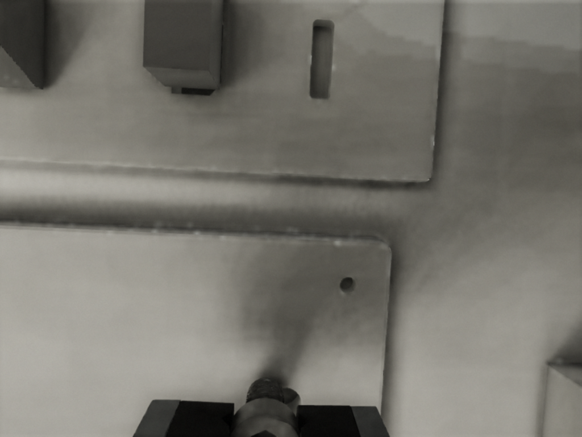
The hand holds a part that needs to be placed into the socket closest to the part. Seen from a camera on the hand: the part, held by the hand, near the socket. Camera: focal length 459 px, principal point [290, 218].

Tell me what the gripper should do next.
Swing the part's tail end 7° away from the camera, pivoting on its leading end. Shift the part 4.1 mm right and 4.0 mm away from the camera. Then slide it straight in.
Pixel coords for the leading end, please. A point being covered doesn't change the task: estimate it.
[265, 395]
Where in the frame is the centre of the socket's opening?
[283, 405]
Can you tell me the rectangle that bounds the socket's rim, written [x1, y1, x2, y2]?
[265, 387, 301, 422]
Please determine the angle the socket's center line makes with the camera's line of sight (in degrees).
26°
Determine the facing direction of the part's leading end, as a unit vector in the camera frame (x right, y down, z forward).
[-0.04, 0.04, 1.00]
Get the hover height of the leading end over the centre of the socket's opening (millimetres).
3.0 mm
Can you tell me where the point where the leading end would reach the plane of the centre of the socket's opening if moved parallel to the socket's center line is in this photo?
[265, 389]
